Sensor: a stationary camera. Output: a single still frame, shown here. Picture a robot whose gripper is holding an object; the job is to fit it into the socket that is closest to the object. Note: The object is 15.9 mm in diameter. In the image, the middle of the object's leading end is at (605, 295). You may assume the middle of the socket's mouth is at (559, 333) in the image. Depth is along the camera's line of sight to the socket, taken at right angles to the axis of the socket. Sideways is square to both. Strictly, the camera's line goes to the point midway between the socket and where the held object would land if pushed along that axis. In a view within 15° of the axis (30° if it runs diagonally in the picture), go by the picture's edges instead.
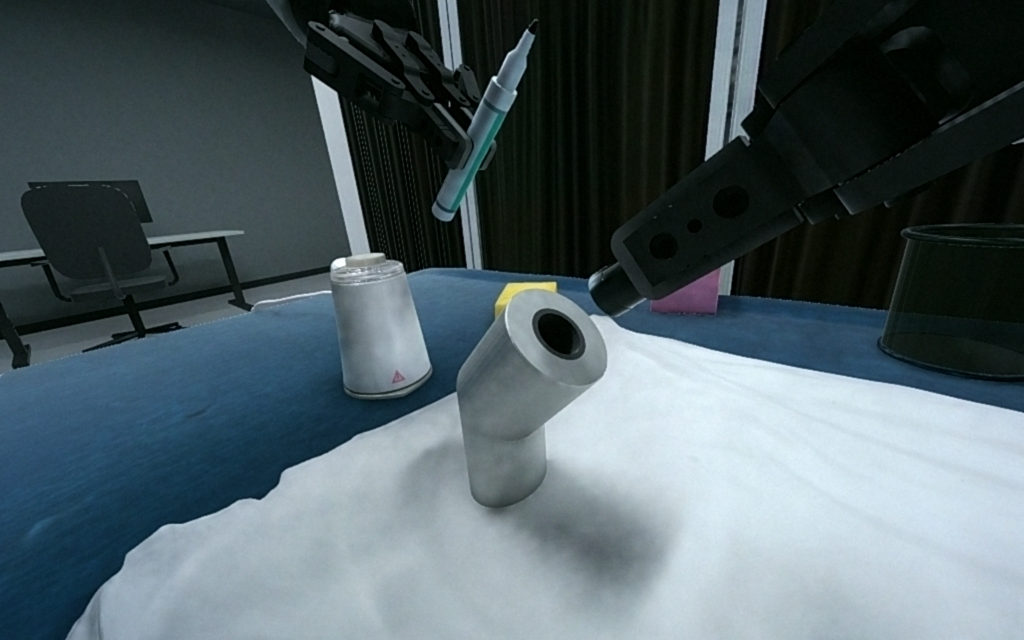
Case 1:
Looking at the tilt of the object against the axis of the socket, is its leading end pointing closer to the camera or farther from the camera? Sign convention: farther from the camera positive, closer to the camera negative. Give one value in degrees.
2

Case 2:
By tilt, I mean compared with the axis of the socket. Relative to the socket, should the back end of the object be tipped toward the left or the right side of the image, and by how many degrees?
Toward the left side, 12 degrees

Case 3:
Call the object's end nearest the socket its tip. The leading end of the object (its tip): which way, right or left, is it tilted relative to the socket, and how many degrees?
Left, 12°

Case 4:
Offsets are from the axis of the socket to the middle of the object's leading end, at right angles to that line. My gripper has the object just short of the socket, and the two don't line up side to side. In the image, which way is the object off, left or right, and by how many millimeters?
Right, 2 mm

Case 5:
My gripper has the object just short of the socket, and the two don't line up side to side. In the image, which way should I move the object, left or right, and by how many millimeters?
Left, 2 mm
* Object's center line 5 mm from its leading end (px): (616, 288)
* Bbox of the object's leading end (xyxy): [587, 275, 621, 317]
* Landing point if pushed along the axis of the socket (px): (563, 338)
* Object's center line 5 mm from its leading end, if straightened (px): (614, 285)
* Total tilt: 12 degrees
